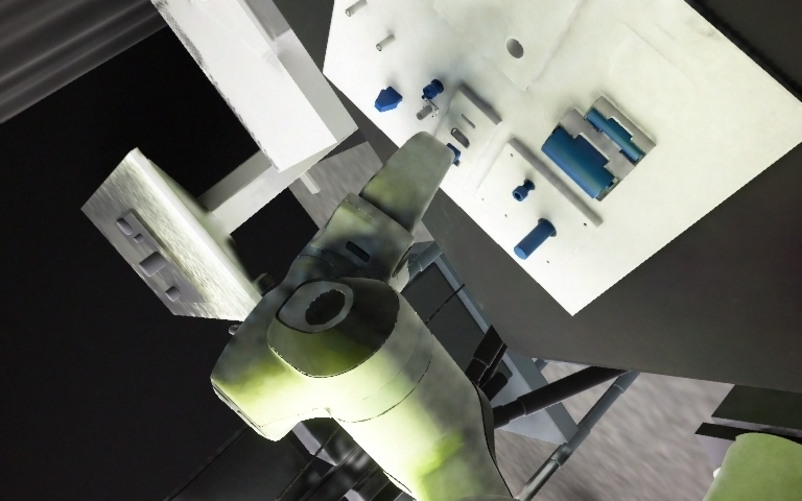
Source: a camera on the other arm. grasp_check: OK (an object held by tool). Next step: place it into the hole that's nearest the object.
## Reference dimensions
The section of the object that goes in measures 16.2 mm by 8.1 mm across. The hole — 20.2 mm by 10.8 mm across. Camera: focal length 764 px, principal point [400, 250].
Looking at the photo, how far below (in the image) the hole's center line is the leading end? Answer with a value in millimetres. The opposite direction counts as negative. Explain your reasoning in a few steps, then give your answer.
Leading end at [454, 149], hole at [460, 137]
Gap along the axis ≈ 13.5 mm
Pushed straight in, it lands at [463, 141]
Its miss has a component of 5.1 px down in the image
Scale that way ≈ 1.05 px/mm
Offset = 5.1 / 1.05 = 4.9 mm
So: 4.9
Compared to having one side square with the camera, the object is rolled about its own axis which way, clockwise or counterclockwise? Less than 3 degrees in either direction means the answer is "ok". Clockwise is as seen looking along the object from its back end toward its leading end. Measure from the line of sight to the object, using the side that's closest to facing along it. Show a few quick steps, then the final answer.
Across its leading end, its midline runs from [448, 144] to [460, 154]
Square to the camera, that would run from [448, 143] to [459, 156]
So it's rolled about 18° counterclockwise
So: counterclockwise
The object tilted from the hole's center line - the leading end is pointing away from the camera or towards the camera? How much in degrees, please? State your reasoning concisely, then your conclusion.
Leading end at [454, 149]
10 mm back along its center line: [447, 155]
If it were straight, that would be at [447, 155]
The difference has a component of 0.1 px towards the camera
At about 0.55 px/mm, that's 0.1 / 0.55 = 0.2 mm
Its back end leans asin(0.2 / 10) = 1° that way, so its leading end points away from the camera
So: 1 degree away
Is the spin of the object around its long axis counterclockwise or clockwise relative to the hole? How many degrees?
6 degrees counterclockwise
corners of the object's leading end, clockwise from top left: [448, 141], [461, 152], [459, 157], [447, 146]
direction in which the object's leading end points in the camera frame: [0.68, -0.61, 0.41]
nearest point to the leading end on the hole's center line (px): [451, 145]
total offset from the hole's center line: 4.8 mm
